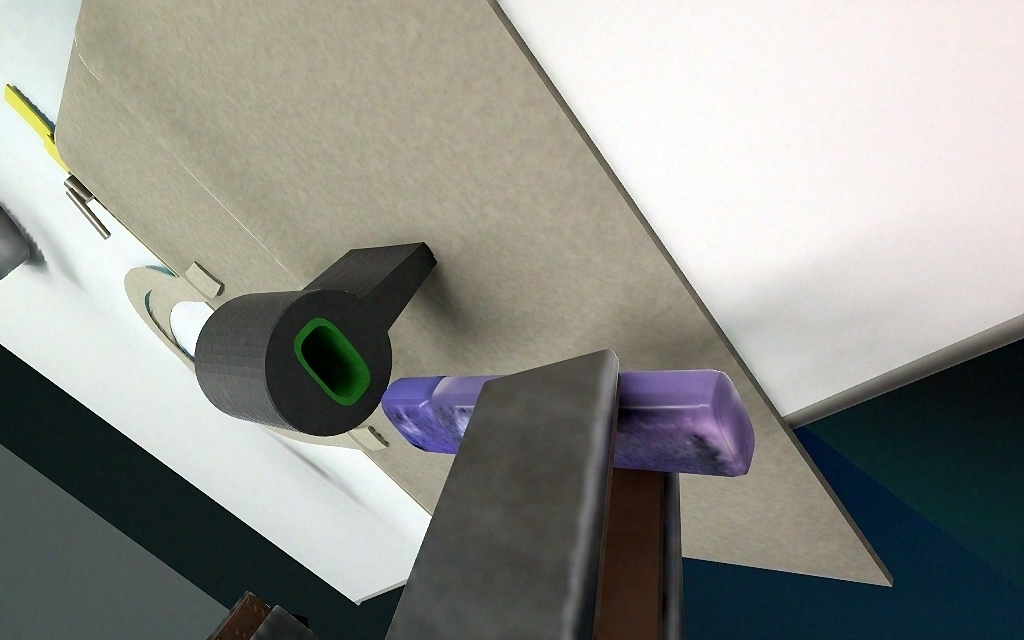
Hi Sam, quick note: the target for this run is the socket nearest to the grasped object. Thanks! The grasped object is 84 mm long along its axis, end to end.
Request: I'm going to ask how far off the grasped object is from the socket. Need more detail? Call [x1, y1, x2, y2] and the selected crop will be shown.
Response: [280, 190, 730, 640]
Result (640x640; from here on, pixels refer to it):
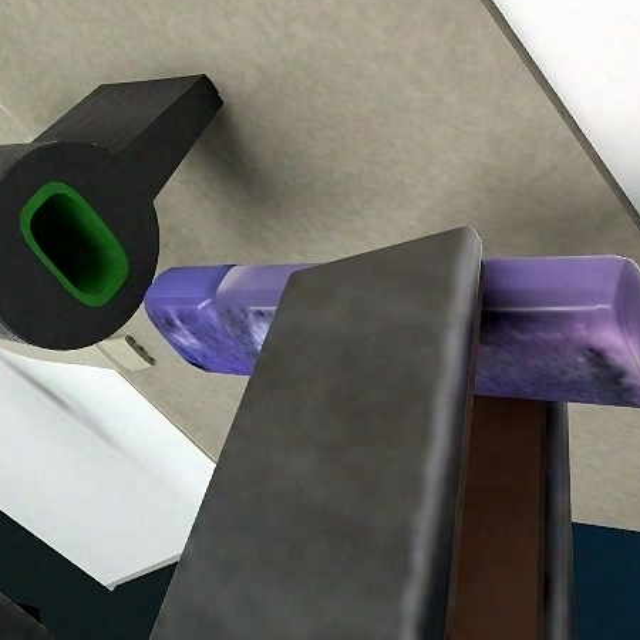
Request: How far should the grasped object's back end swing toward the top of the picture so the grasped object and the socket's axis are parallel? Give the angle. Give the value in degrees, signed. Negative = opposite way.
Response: -5
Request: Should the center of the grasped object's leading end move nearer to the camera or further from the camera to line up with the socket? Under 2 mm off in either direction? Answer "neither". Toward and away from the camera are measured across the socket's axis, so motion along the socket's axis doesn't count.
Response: Nearer
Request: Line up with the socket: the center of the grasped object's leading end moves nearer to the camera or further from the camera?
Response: Nearer
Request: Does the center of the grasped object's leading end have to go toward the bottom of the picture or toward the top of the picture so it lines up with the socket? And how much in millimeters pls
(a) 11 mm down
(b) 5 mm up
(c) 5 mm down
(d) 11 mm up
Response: d
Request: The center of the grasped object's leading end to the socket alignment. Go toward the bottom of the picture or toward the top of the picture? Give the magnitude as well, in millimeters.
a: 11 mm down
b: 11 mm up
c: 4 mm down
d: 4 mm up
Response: b
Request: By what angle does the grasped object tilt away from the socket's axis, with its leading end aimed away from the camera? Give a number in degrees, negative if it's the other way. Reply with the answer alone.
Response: -1
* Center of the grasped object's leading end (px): [179, 319]
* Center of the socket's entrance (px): [76, 245]
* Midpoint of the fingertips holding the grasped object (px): [430, 338]
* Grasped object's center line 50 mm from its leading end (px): [414, 326]
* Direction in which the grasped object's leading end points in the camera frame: [-0.77, 0.08, 0.64]
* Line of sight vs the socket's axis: 33 deg
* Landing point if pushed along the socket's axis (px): [95, 306]
